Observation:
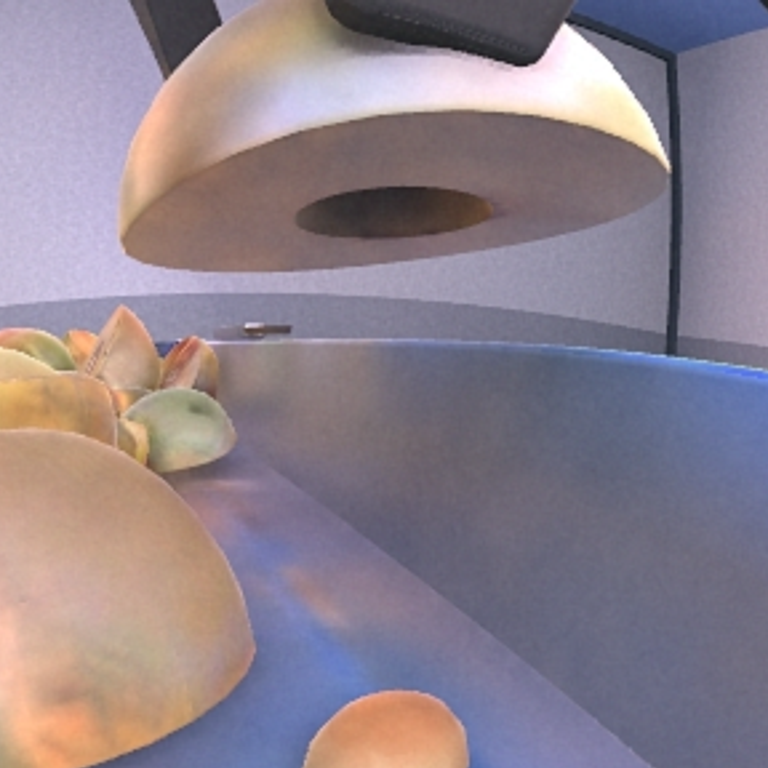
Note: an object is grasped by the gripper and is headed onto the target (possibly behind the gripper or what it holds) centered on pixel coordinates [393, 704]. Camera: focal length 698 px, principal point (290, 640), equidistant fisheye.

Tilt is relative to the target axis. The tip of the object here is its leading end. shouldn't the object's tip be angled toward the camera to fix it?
no
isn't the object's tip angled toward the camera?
yes
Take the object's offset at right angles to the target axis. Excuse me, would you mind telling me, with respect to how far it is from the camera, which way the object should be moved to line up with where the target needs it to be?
Nearer the camera
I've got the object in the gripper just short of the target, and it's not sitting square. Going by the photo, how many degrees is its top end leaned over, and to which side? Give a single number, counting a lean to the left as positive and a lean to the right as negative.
9°
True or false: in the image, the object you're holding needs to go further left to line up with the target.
False
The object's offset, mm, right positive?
-2 mm
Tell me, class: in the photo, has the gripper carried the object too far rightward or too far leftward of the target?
It has carried it too far leftward.
